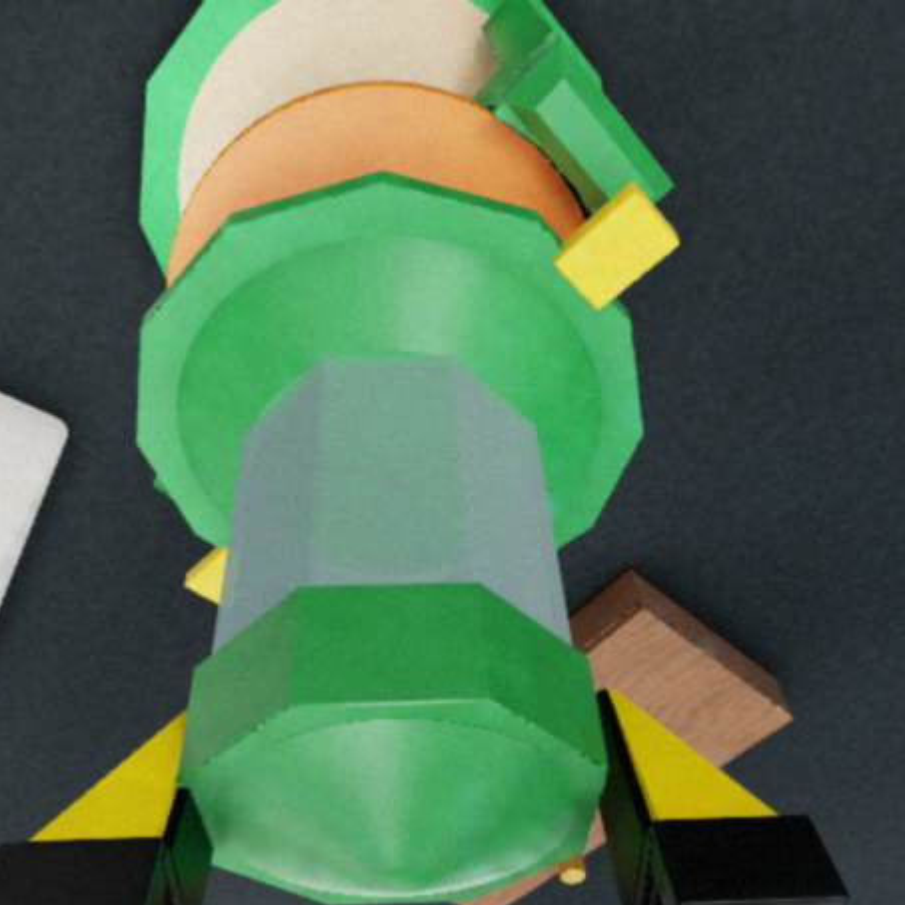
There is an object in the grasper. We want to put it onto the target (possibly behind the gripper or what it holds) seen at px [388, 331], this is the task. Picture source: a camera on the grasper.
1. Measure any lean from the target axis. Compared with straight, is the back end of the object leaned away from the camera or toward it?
Away from the camera
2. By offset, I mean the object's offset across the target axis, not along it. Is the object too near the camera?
No
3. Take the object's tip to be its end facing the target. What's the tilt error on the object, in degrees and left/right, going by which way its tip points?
2° right
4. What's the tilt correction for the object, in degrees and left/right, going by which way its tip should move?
2° left
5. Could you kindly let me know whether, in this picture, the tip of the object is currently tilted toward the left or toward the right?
The tip is tilted toward the right.
